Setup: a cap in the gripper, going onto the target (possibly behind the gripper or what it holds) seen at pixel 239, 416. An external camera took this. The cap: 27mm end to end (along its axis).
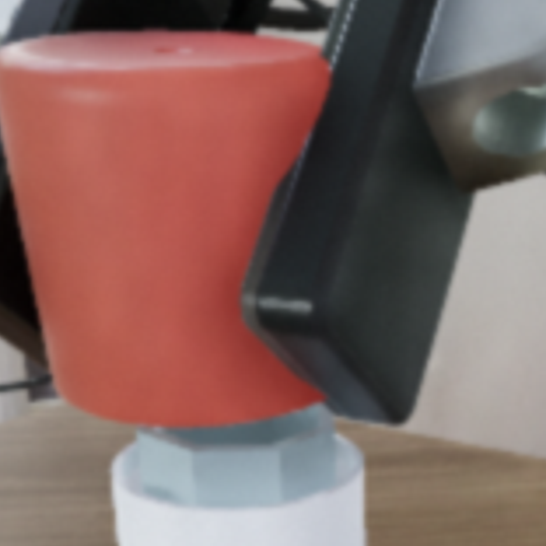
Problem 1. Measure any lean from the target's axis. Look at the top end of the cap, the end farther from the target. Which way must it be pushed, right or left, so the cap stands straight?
Right
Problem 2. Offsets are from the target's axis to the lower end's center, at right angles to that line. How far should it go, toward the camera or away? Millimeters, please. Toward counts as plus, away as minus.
-4.3 mm
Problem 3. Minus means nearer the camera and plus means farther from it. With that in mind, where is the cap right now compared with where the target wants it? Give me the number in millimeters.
-4.3 mm
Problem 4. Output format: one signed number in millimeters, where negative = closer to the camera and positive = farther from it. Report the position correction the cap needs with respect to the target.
4.3
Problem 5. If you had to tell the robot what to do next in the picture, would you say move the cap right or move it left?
I'd say move it right.
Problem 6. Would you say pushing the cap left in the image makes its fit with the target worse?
Yes
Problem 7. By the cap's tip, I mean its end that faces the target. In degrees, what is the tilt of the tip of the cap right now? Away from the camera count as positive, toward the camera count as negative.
+4°
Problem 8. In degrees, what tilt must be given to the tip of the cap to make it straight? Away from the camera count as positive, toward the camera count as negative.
-4°
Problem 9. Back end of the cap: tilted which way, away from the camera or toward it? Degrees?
Toward the camera, 4°
